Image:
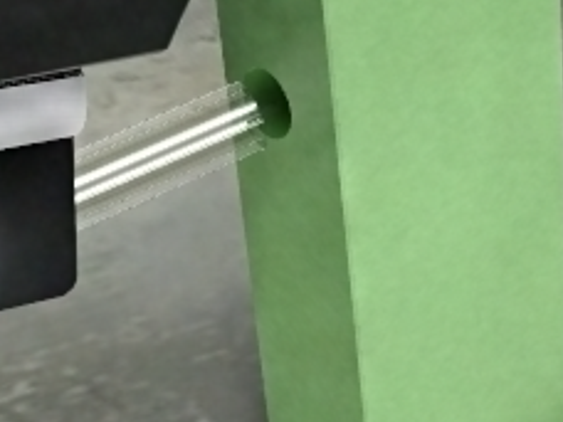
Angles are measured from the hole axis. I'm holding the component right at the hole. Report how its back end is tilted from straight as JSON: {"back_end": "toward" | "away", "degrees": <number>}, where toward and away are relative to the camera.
{"back_end": "away", "degrees": 17}
